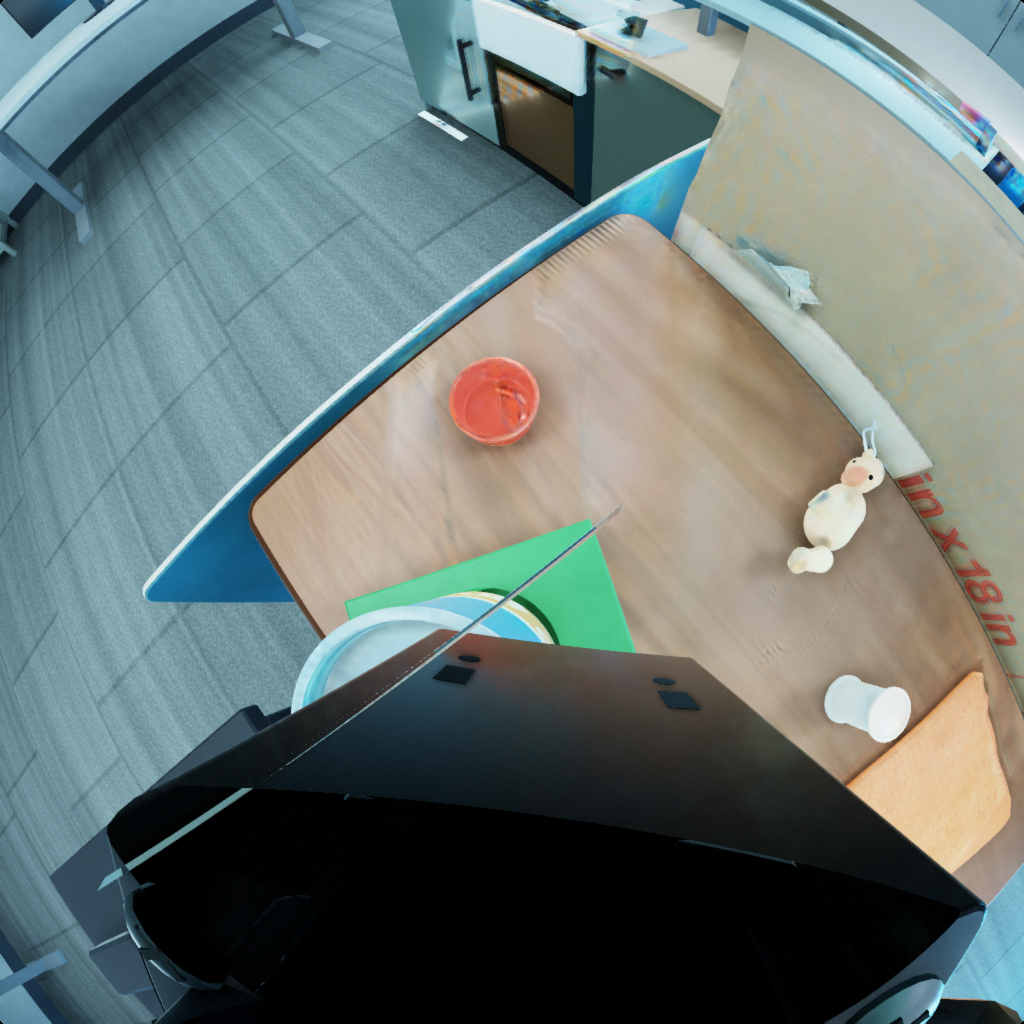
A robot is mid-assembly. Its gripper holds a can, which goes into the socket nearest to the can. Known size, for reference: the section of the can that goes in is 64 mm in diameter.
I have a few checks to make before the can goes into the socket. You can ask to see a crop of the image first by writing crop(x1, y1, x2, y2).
crop(320, 490, 640, 810)
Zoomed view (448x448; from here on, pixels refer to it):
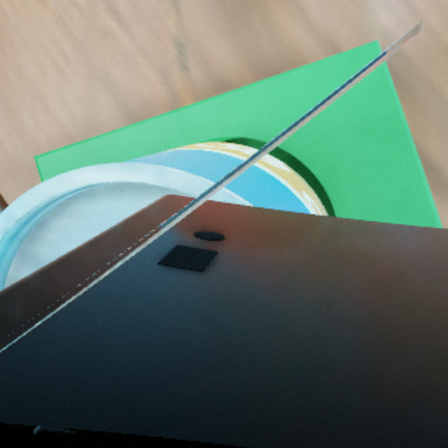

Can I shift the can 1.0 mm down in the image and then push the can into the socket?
Not yet. That move goes the wrong way. Swing the can's rear end 3° up in the image, pivoting on its leading end. Move the can 1.0 mm up in the image. Then guide it straight in.
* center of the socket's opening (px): [233, 241]
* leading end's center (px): [217, 259]
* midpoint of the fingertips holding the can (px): [318, 366]
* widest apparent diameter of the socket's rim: 209 px
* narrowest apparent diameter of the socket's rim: 202 px
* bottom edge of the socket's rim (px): [233, 341]
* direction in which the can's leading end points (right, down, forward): [0.10, 0.10, 0.99]

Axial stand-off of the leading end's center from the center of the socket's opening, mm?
Hard to tell from nearly end-on: probably 17 to 39 mm. A look from the side would settle it.
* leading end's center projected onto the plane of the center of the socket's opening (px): [233, 244]
